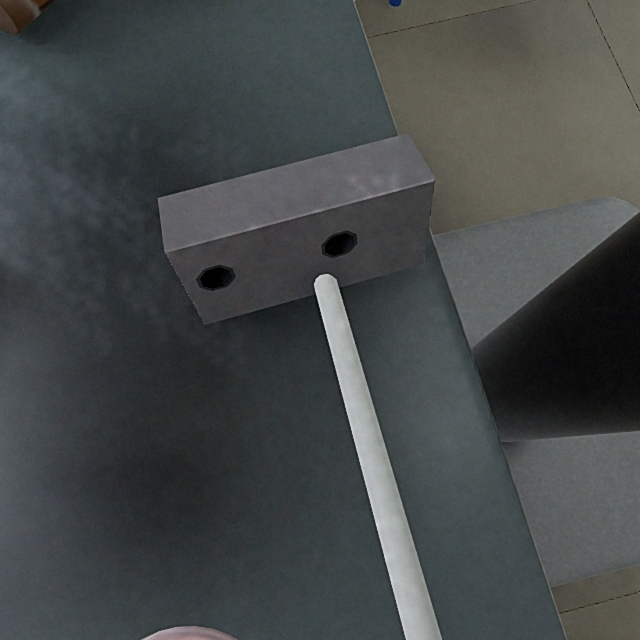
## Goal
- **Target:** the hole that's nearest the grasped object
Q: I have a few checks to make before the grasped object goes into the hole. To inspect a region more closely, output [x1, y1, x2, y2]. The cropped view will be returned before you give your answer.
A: [210, 200, 390, 380]
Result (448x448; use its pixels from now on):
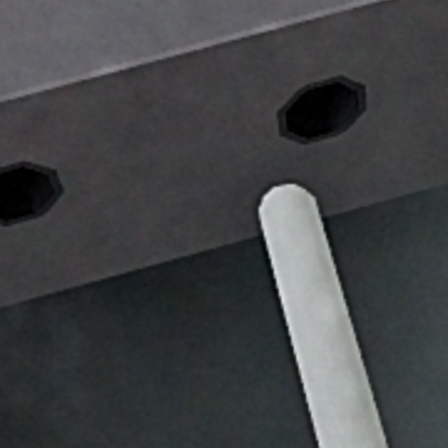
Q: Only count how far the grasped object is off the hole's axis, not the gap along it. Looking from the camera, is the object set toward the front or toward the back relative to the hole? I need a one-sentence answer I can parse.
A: It is set toward the front.
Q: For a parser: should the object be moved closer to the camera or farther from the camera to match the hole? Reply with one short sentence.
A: It should be moved farther from the camera.
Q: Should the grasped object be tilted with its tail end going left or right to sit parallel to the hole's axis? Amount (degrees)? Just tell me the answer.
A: left, 1°
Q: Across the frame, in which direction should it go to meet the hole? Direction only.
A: right
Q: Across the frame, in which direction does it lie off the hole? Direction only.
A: left
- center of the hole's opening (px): [322, 111]
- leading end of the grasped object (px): [280, 192]
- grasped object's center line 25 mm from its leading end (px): [352, 387]
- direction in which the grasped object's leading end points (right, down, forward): [-0.27, -0.79, 0.55]
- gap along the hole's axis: 0.0122 m
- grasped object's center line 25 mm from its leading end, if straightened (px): [350, 390]
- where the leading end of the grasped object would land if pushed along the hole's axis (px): [252, 110]
